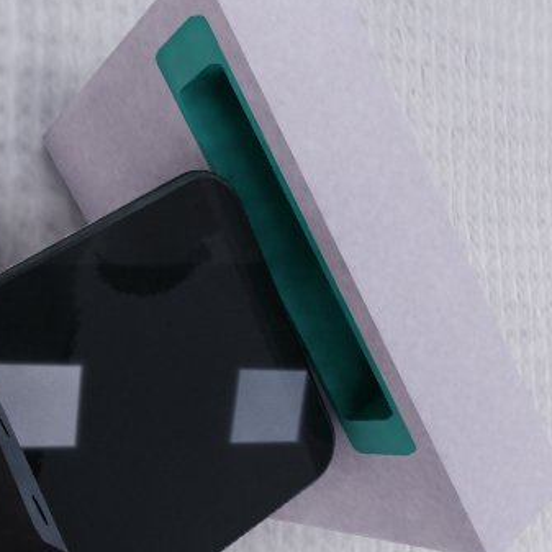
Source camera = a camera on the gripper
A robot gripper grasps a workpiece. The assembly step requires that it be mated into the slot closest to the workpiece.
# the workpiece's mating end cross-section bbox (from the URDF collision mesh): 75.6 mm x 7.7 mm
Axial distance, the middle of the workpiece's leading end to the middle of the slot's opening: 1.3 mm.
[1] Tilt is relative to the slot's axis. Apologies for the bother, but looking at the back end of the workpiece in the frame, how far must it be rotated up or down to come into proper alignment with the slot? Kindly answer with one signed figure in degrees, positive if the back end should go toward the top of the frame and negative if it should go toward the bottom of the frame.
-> -3°
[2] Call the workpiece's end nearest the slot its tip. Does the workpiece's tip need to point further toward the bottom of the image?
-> No
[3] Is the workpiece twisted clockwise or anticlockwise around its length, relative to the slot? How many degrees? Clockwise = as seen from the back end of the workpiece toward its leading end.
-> Clockwise, 5°
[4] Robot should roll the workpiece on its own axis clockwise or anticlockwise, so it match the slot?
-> anticlockwise
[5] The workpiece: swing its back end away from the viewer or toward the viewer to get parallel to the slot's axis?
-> Toward
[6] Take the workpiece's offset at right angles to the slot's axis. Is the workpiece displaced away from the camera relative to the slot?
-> Yes
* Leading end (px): [281, 315]
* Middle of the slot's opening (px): [286, 256]
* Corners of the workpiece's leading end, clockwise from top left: [214, 183], [235, 174], [344, 440], [320, 436]
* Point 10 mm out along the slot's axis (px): [254, 278]
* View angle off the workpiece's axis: 54°
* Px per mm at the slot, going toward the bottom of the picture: 4.8
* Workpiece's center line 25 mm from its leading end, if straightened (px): [202, 373]
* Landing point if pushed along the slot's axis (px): [284, 313]
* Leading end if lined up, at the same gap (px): [282, 259]
